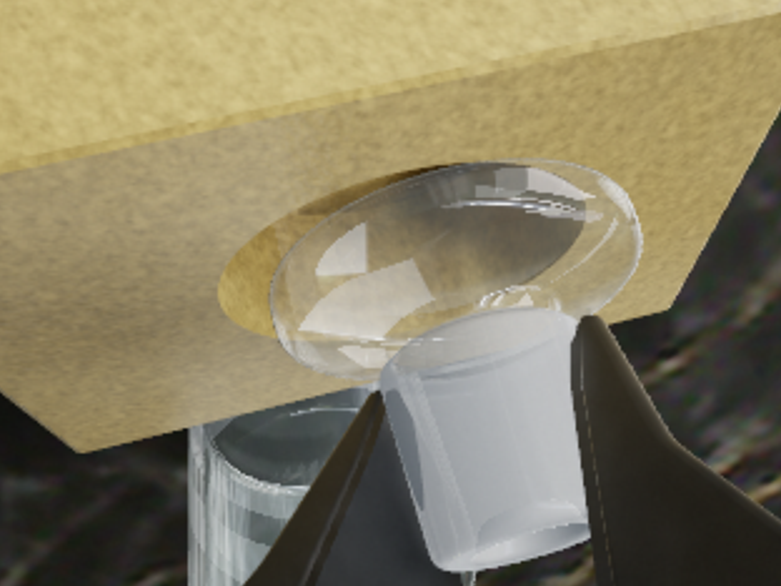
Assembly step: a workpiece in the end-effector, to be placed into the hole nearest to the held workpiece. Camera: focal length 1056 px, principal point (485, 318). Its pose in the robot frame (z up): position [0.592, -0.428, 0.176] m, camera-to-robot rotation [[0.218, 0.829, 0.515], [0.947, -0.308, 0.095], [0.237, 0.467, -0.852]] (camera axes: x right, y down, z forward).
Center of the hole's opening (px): (407, 263)
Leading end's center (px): (451, 254)
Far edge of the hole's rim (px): (427, 325)
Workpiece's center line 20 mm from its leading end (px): (502, 436)
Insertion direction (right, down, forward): [-0.27, -0.90, 0.34]
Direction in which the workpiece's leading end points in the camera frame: [-0.26, -0.89, 0.36]
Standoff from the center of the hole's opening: 0.21 cm
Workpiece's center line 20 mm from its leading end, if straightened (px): (503, 437)
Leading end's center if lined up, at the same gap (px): (412, 281)
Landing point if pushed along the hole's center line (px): (445, 236)
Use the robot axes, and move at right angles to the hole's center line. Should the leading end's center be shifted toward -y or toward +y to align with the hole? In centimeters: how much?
0.45 cm -y
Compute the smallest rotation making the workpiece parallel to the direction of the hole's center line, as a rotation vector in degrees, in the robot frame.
[0, 1, 0]
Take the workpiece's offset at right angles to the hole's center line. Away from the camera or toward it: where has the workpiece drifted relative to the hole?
Toward it
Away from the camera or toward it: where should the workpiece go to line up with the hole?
Away from it
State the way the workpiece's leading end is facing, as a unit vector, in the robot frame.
[-0.61, 0.06, -0.79]
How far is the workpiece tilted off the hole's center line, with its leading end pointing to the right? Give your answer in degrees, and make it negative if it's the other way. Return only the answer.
0
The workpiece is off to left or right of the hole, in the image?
Right
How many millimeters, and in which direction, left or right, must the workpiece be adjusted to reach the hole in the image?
4.7 mm, left
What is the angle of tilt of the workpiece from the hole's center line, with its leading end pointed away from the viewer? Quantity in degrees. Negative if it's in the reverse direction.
1
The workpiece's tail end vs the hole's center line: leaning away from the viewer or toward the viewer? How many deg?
1 deg toward
